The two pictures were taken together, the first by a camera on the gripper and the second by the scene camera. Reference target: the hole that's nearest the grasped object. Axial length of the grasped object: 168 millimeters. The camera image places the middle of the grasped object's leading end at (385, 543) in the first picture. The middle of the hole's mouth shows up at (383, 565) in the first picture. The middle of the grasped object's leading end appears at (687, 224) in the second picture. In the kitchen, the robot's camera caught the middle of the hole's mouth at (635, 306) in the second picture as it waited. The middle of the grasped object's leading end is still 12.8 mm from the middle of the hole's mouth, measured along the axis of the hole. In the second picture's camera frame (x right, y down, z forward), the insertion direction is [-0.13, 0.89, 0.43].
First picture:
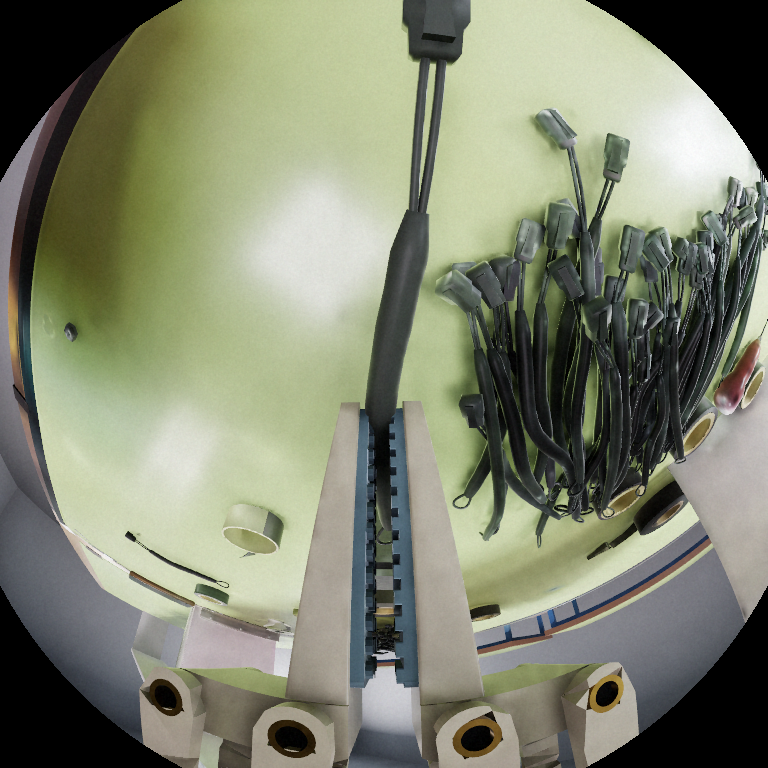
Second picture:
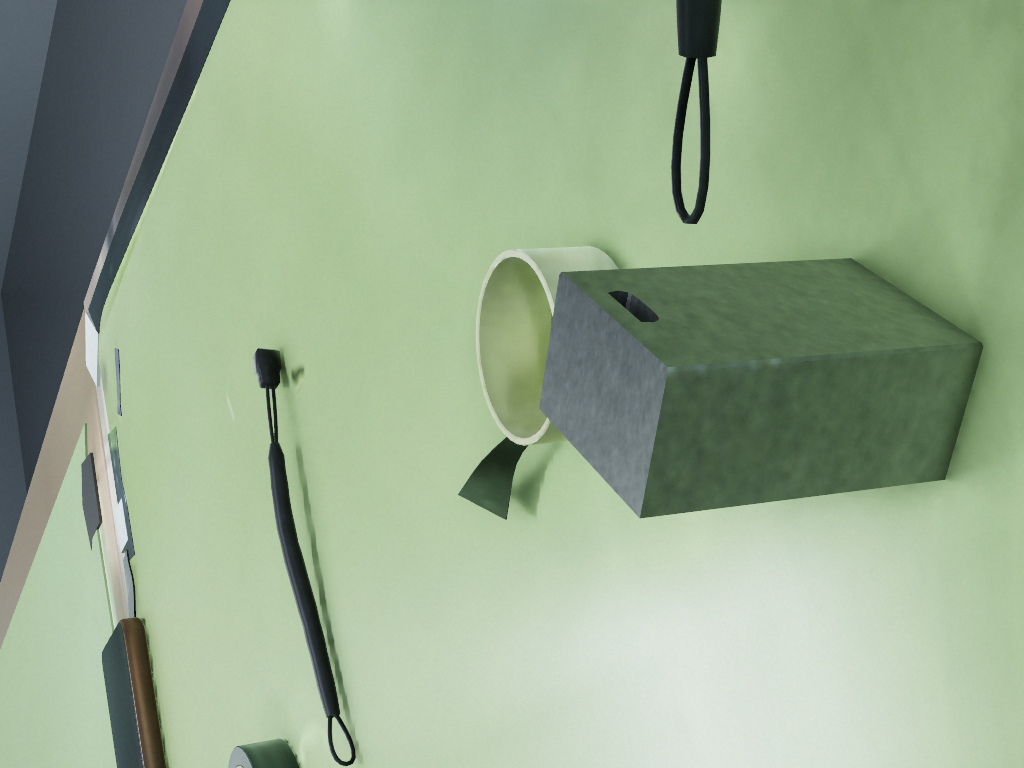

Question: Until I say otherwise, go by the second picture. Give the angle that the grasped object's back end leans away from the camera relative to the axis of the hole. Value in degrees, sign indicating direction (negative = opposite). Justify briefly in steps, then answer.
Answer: If it were straight, the grasped object would be seen about 71° from end-on
It's seen about 69° from end-on
Its back end leans 71 - 69 = 2° nearer to the camera, so its leading end points further from the camera
Answer: -2
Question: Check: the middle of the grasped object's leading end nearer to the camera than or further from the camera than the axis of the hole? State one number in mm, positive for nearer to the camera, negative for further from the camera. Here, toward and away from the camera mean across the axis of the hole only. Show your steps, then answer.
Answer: The second picture: leading end at (687, 224), hole at (635, 306)
The first picture: leading end at (385, 543), hole at (383, 565)
Let g be the gap along the axis, d the offset away from the second picture's camera, and s the offset to the right in the second picture
s ≈ 5.3 mm
In the second picture it looks 12.9 mm out along the axis: 0.93 g + 0.37 d = 12.9
In the first picture it looks -0.1 mm across the axis (right is positive): -0.89 d + 0.46 s = -0.1
Solving: g = 12.7 mm, d = 2.9 mm
Answer: -2.9
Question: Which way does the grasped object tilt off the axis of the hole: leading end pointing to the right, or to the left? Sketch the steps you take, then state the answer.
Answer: Leading end at (687, 224)
20 mm back along its center line: (698, 89)
If it were straight, that would be at (712, 89)
The difference has a component of 14.4 px to the left
At about 7.23 px/mm, that's 14.4 / 7.23 = 2.0 mm
Its back end leans asin(2.0 / 20) = 6° that way, so its leading end points to the right
Answer: right
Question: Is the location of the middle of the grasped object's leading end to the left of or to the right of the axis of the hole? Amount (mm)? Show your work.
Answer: Leading end at (687, 224), hole at (635, 306)
Gap along the axis ≈ 12.8 mm
Pushed straight in, it lands at (672, 305)
Its miss has a component of 36.2 px to the right
Scale that way ≈ 6.79 px/mm
Offset = 36.2 / 6.79 = 5.3 mm
Answer: right, 5.3 mm
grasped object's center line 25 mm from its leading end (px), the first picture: (387, 523)
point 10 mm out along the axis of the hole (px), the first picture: (384, 557)
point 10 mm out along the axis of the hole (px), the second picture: (646, 242)
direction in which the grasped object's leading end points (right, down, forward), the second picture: [-0.02, 0.89, 0.46]
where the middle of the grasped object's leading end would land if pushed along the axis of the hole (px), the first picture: (384, 554)
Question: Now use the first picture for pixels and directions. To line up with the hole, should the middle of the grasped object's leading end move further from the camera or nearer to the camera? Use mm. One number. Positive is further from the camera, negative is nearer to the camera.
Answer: -6.1
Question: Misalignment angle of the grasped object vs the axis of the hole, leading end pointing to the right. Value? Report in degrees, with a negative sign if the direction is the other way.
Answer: 0
